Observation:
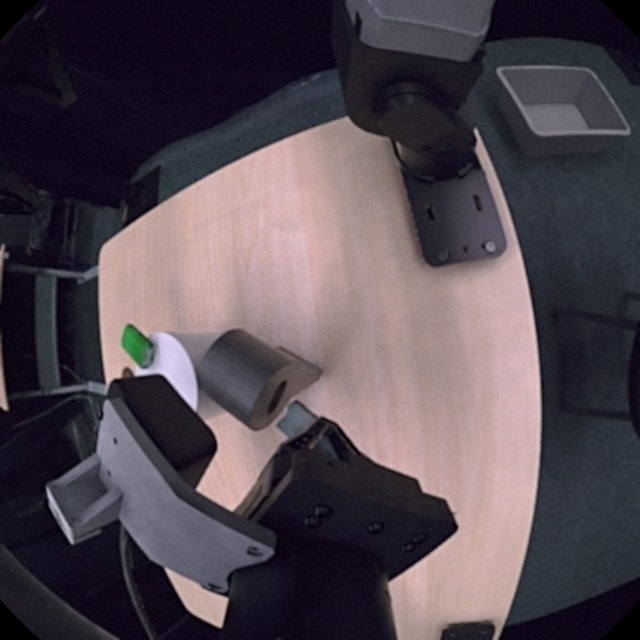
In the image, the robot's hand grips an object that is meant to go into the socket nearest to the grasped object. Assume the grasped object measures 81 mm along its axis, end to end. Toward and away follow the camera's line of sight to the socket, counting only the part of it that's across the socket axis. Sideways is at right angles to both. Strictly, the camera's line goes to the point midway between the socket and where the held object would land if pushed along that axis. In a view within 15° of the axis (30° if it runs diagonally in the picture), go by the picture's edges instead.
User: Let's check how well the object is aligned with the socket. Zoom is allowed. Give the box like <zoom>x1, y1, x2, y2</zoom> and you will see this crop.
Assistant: <zoom>220, 330, 370, 480</zoom>
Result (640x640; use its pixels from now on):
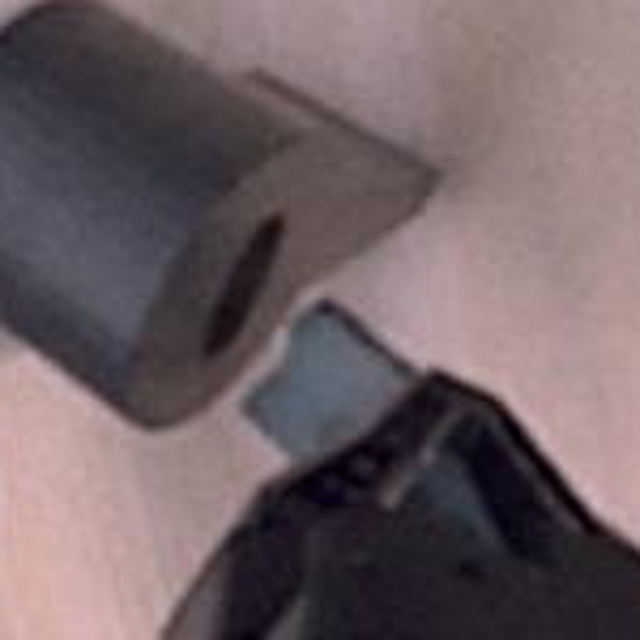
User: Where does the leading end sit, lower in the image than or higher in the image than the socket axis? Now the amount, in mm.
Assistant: Lower, 5.3 mm
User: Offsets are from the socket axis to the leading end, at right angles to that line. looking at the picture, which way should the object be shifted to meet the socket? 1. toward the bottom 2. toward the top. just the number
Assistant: 2
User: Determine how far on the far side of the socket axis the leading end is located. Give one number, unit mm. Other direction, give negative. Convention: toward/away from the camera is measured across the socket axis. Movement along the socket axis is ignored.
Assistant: +6.2
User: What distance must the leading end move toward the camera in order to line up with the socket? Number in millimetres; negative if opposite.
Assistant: +6.2
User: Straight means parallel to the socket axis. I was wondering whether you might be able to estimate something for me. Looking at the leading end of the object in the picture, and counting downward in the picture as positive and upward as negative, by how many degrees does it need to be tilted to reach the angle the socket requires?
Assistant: +9°
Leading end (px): (285, 354)
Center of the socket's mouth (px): (244, 288)
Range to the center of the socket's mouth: 19.7 cm
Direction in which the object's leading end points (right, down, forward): [-0.74, -0.54, 0.40]
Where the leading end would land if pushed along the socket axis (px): (236, 322)
